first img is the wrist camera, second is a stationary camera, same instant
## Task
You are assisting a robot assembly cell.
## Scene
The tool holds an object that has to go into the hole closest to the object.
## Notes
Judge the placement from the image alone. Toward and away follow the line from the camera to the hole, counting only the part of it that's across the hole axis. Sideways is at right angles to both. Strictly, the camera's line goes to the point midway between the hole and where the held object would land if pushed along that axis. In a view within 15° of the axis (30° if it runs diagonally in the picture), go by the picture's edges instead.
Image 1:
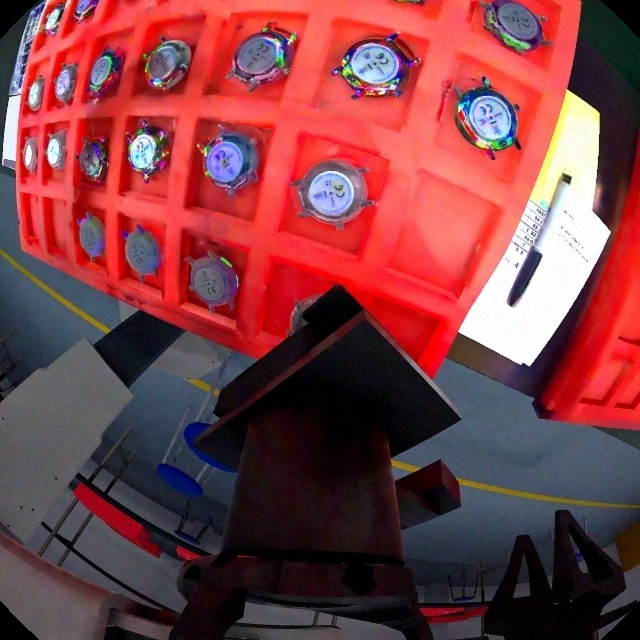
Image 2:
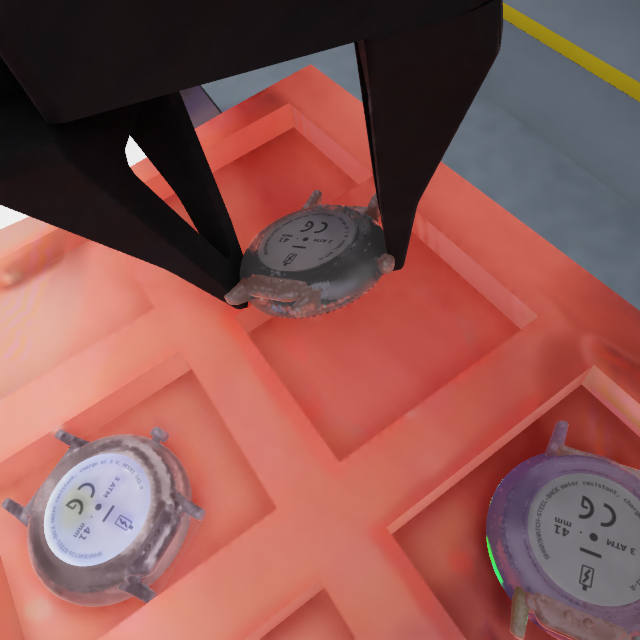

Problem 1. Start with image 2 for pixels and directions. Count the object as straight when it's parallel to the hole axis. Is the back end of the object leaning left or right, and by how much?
Left, 6.8°
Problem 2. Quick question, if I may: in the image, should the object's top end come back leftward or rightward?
It should come back 6.8° rightward.
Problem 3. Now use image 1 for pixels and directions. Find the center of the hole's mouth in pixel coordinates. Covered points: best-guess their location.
(297, 313)
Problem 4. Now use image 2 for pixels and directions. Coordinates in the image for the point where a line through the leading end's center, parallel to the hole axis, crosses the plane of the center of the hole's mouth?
(320, 290)
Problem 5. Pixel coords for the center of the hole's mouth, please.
(379, 316)
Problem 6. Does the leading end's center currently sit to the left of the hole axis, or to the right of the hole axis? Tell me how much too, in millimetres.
16 mm left
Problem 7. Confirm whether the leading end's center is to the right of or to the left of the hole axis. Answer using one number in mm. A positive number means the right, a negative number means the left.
-16
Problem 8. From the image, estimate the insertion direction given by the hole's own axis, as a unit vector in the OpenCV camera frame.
[0.12, 0.53, 0.84]
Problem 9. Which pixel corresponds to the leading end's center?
(316, 269)
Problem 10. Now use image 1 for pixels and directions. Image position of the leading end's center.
(321, 320)
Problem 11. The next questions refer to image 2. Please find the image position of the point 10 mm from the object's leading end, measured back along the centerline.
(306, 241)
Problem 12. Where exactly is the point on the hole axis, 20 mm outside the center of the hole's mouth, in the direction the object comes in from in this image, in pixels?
(377, 274)
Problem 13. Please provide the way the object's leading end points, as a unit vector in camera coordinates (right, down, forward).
[0.26, 0.71, 0.66]
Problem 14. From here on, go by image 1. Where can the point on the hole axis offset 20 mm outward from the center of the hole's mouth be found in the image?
(289, 327)
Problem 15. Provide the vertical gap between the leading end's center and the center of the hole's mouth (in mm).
10
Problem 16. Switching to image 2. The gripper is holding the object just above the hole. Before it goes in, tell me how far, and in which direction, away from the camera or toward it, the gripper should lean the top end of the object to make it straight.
15.0 degrees, toward the camera
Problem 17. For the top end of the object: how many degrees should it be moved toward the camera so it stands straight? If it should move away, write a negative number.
+15.0°
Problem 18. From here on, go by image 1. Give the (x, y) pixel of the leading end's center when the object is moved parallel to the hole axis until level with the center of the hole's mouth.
(324, 313)
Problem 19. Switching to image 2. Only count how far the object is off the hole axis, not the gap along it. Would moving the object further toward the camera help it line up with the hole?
Yes
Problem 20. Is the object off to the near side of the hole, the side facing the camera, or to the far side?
far
